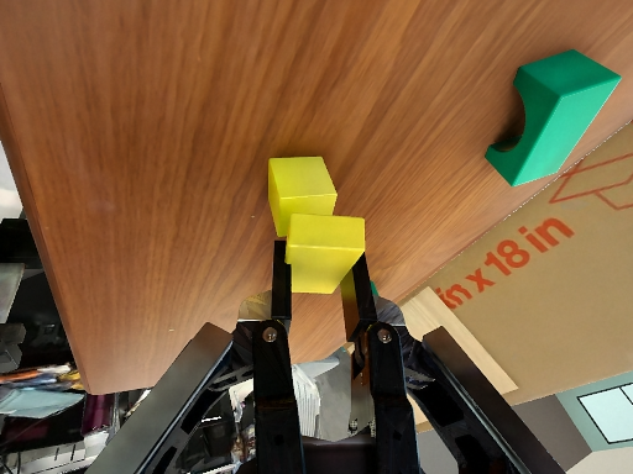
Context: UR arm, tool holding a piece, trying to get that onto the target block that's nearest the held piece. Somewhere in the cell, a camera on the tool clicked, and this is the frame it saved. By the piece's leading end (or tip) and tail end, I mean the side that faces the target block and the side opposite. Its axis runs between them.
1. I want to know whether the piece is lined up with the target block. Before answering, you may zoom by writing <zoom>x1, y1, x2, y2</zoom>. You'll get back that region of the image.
<zoom>240, 150, 430, 340</zoom>
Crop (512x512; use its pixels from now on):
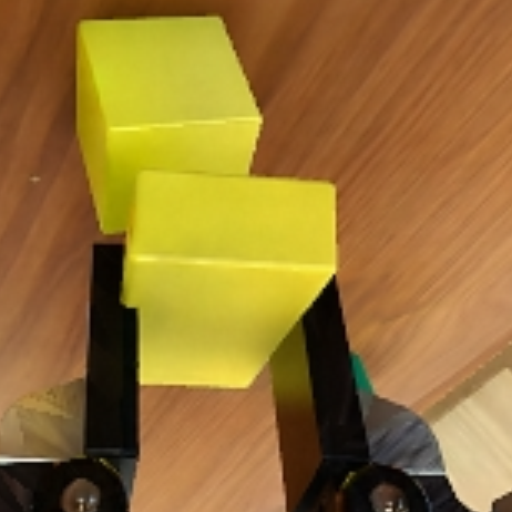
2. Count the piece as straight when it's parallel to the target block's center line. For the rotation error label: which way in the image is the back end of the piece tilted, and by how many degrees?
Left, 15.9°
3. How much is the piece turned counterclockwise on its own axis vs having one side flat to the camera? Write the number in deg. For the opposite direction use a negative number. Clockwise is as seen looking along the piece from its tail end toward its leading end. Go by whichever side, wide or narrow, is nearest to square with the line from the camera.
-9.1
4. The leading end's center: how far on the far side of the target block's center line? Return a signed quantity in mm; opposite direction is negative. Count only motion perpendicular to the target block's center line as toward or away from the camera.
0.0
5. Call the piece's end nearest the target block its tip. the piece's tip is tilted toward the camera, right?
yes
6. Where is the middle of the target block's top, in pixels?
(179, 181)
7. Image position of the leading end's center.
(205, 257)
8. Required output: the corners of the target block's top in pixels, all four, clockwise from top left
(108, 131), (268, 118), (237, 221), (99, 238)
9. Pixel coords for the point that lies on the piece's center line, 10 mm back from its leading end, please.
(205, 312)
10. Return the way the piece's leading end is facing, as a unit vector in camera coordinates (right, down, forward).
[-0.01, -0.90, 0.43]
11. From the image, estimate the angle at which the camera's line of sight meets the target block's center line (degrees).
51.7°
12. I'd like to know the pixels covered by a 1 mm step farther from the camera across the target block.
3.3
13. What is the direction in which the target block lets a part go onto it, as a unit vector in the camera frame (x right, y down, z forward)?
[-0.26, -0.79, 0.56]
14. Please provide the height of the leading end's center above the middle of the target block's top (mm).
17.9 mm
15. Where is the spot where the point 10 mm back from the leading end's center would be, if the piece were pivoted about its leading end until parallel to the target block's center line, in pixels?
(220, 305)
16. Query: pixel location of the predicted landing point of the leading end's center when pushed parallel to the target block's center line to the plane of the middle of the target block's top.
(180, 180)
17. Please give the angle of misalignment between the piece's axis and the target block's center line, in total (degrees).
17.5°
